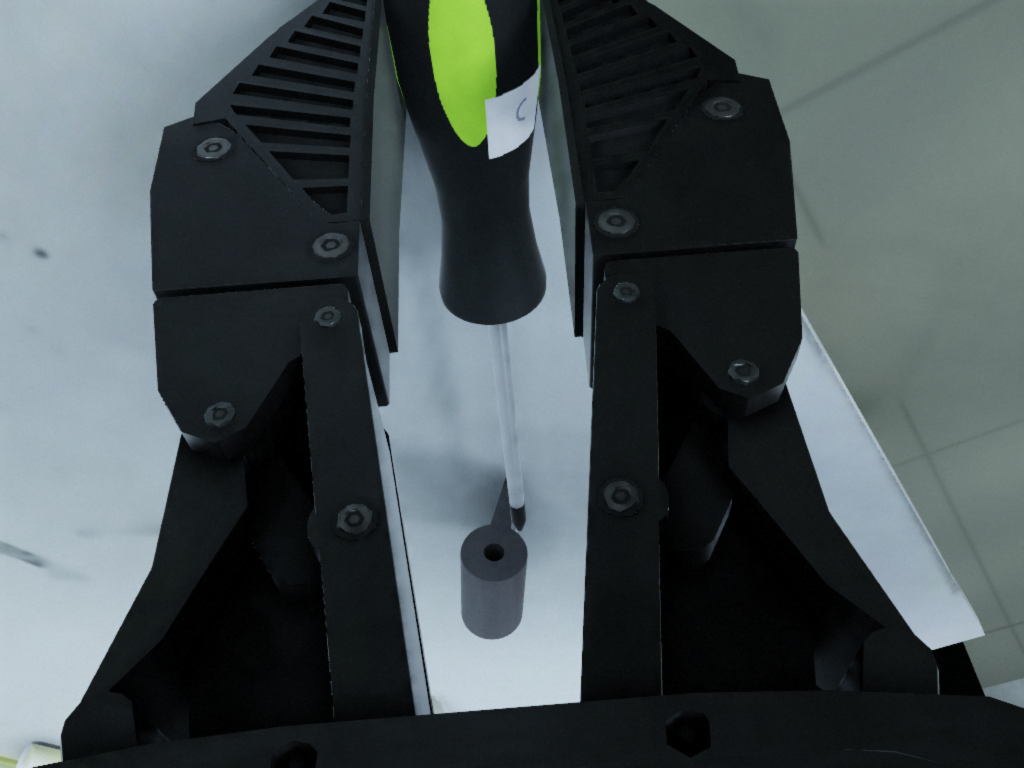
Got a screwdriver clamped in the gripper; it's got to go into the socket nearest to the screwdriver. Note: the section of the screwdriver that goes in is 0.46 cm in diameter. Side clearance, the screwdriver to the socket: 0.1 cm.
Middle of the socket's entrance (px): [494, 552]
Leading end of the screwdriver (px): [519, 529]
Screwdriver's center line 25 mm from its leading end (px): [514, 482]
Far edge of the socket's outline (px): [494, 543]
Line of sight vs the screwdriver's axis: 32 degrees
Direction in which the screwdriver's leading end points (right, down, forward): [0.06, 0.65, 0.75]

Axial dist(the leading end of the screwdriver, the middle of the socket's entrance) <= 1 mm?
No
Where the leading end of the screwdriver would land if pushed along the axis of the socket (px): [517, 557]
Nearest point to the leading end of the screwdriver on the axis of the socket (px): [495, 523]

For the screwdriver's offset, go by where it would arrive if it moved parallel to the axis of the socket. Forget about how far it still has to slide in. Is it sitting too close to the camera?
Yes

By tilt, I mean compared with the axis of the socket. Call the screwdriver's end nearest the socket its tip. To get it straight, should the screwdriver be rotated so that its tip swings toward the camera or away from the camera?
Toward the camera

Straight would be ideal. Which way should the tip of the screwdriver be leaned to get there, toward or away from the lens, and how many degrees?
Toward the lens, 2°

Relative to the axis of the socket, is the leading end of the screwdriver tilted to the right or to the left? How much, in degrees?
6 degrees right

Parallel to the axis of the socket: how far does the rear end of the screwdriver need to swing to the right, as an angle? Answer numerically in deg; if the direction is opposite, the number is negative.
6
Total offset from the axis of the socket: 7.8 mm
